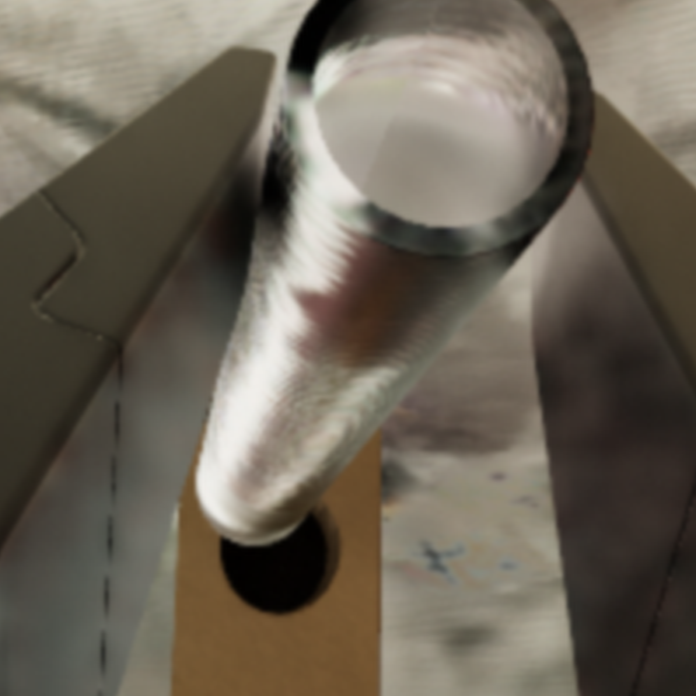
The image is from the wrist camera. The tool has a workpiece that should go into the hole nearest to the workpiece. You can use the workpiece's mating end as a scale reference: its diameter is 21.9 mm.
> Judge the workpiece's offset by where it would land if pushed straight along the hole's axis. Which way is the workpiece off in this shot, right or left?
It's off to the left.
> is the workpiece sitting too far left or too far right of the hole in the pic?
too far left
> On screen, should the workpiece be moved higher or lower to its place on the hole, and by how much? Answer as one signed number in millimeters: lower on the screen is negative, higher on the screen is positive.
-11 mm
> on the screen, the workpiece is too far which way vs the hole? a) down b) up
b
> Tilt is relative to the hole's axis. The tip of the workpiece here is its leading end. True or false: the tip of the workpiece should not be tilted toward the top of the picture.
False
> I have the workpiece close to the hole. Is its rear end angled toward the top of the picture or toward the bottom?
Top
